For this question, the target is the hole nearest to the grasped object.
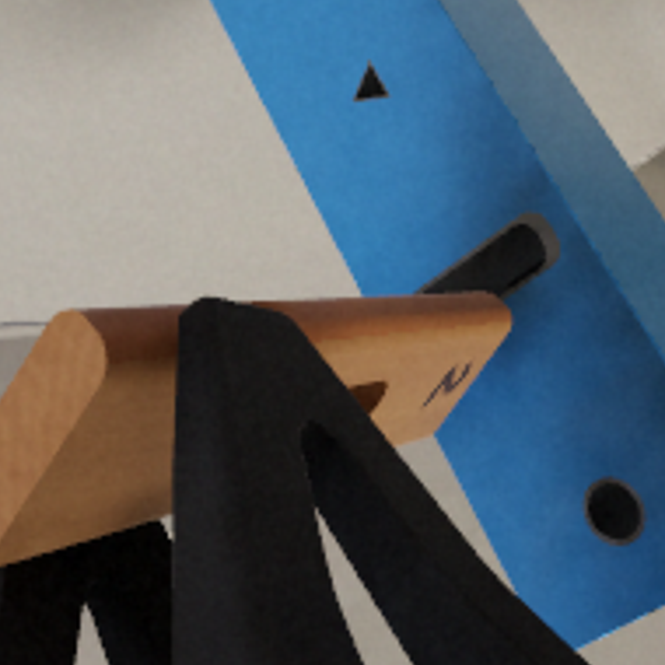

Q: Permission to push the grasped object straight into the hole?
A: Not yet. Tilt the grasped object's tail end 3° away from the viewer, pivoting on its leading end. Twist it 19° clockwise, as seen from its tail end. Move the grasped object 14 mm toward the top of the picture and 4 mm away from the viewer. Then guide it straight in.
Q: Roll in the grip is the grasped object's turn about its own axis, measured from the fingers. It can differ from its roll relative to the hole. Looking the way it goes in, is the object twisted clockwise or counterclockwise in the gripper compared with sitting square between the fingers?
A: It's twisted counterclockwise in the gripper.
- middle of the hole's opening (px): [481, 279]
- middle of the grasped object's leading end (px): [452, 365]
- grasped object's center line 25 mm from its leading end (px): [378, 379]
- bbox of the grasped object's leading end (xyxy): [396, 293, 512, 437]
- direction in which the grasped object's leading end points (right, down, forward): [0.50, 0.13, 0.85]
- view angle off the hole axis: 27°
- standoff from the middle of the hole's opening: 22 mm
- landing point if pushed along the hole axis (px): [510, 353]
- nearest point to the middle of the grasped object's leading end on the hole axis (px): [422, 283]
